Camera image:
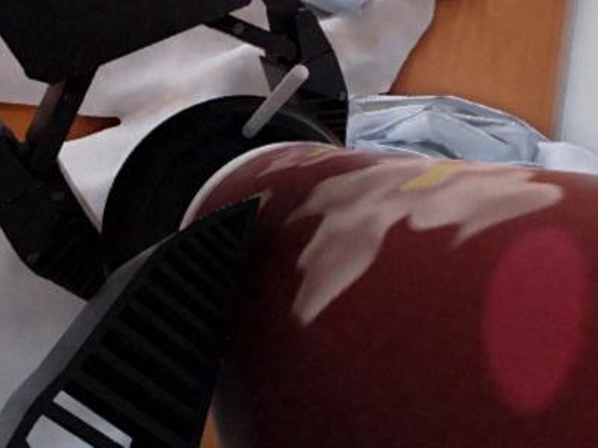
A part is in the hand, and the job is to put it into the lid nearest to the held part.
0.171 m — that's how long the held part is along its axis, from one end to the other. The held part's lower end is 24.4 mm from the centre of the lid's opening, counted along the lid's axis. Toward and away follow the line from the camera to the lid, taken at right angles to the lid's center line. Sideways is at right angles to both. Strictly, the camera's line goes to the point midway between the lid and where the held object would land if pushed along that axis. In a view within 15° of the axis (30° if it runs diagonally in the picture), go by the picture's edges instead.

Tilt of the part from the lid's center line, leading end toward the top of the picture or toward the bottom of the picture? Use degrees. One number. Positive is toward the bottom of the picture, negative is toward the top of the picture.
-4
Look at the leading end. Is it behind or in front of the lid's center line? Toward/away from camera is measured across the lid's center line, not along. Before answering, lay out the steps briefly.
Leading end at (286, 251), lid at (253, 231)
Gap along the axis ≈ 24.4 mm
Pushed straight in, it lands at (263, 239)
Its miss has a component of 12.6 px away from the viewer
Scale that way ≈ 2.9 px/mm
Offset = 12.6 / 2.9 = 4.3 mm
Answer: behind
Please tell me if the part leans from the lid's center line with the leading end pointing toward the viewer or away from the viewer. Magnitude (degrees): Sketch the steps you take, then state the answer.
Leading end at (286, 251)
50 mm back along its center line: (367, 318)
If it were straight, that would be at (360, 292)
The difference has a component of 18.6 px away from the viewer
At about 4.27 px/mm, that's 18.6 / 4.27 = 4.4 mm
Its back end leans asin(4.4 / 50) = 5° that way, so its leading end points toward the viewer
Answer: 5° toward
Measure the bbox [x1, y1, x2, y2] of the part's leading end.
[172, 142, 381, 363]
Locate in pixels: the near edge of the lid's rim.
(157, 179)
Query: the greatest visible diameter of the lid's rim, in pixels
225
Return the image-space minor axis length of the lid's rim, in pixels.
204
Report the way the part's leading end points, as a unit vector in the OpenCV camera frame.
[-0.44, -0.02, 0.90]
